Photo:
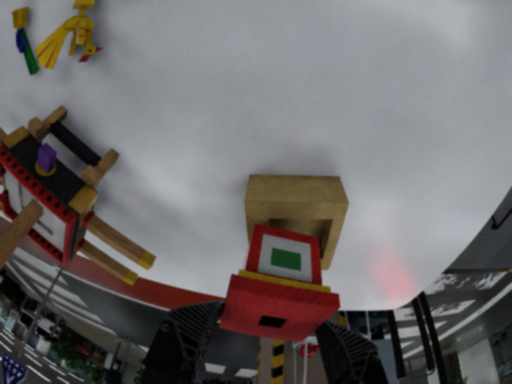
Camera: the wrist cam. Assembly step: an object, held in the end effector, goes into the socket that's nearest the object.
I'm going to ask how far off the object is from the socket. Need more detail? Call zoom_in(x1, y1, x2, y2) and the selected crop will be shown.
zoom_in(180, 180, 350, 350)
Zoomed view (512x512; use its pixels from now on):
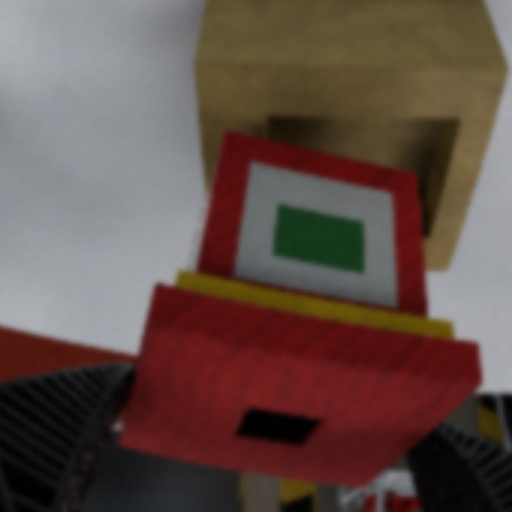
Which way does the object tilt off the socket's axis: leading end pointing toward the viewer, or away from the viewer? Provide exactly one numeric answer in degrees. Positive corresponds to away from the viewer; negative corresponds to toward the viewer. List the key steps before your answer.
If it were straight, the object would be seen about 51° from end-on
It's seen about 49° from end-on
Its back end leans 51 - 49 = 2° toward the viewer, so its leading end points away from the viewer
Final answer: 2
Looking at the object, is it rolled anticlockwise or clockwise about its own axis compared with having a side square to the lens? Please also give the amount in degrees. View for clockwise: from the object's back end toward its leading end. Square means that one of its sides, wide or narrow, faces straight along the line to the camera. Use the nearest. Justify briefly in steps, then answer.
Across its leading end, its midline runs from (206, 193) to (383, 232)
Square to the camera, that would run from (205, 206) to (388, 219)
So it's rolled about 13° clockwise
Final answer: 13° clockwise
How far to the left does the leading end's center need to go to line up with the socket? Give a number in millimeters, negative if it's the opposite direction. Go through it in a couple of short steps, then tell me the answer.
Leading end at (296, 214), socket at (356, 183)
Gap along the axis ≈ 13.4 mm
Pushed straight in, it lands at (297, 180)
Its miss has a component of 58.3 px to the left
Scale that way ≈ 3.26 px/mm
Offset = 58.3 / 3.26 = 17.9 mm
Final answer: -17.9
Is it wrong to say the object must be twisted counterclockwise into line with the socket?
No
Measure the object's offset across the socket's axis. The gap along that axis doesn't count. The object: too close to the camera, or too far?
Too close
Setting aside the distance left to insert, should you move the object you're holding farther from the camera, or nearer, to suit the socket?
Farther
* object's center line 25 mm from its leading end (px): (291, 283)
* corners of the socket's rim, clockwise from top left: (264, 115), (461, 118), (429, 237), (265, 235)
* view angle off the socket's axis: 49°
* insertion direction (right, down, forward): [0.08, -0.60, 0.80]
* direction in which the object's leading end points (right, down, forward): [0.13, -0.56, 0.82]
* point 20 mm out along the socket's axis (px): (358, 235)
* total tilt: 3°
